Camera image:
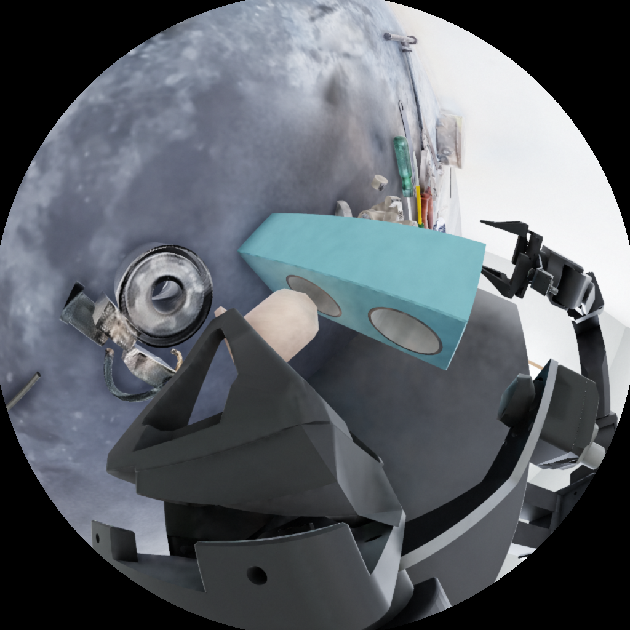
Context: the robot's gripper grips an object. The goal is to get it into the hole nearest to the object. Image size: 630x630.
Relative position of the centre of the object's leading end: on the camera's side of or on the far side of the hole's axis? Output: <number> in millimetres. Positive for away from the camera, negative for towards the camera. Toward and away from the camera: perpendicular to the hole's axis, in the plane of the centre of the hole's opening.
-6.6

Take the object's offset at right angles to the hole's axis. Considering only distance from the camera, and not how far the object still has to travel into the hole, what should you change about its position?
Move it farther from the camera

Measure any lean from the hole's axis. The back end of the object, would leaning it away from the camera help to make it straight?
No

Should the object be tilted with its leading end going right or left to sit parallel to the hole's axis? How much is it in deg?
Left, 14 degrees

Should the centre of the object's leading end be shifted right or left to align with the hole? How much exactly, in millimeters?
Left, 0.2 mm

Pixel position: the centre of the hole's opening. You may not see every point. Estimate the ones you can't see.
(313,297)

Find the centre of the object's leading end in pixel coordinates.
(311,300)

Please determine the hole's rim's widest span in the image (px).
61 px

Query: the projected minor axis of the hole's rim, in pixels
19 px

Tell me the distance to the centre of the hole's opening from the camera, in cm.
12.1 cm

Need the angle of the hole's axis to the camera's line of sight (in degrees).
72 degrees

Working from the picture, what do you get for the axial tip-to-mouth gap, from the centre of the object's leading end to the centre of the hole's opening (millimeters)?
4.2 mm

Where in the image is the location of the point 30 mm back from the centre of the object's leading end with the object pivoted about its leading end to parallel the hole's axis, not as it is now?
(276,349)

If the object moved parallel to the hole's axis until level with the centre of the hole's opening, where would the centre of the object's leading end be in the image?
(315,294)
